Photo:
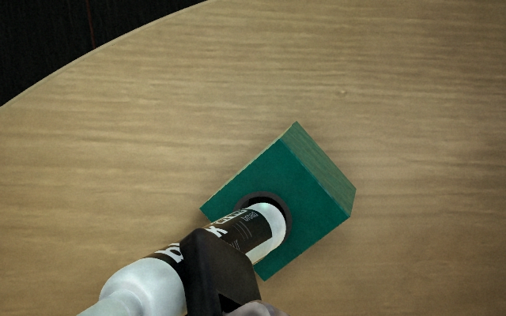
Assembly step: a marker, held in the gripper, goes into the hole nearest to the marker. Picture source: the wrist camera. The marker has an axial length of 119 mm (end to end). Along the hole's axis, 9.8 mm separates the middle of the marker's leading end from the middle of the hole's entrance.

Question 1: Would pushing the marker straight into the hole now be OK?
No. Tilt the marker's rear end 6 deg right and 9 deg toward the bottom of the picture, pivoting on its leading end. Shift the marker 2.9 mm left and 1.5 mm toward the bottom of the picture. Then push it straight in.

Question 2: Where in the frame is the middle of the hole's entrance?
[260, 220]

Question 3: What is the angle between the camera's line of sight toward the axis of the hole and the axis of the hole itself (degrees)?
24

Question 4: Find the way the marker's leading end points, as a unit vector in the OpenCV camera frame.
[0.33, -0.07, 0.94]

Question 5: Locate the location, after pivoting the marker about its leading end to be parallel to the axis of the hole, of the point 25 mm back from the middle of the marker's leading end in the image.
[245, 253]

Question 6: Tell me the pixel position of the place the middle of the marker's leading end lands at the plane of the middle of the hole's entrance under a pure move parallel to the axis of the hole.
[267, 217]

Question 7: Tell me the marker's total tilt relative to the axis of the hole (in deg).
11
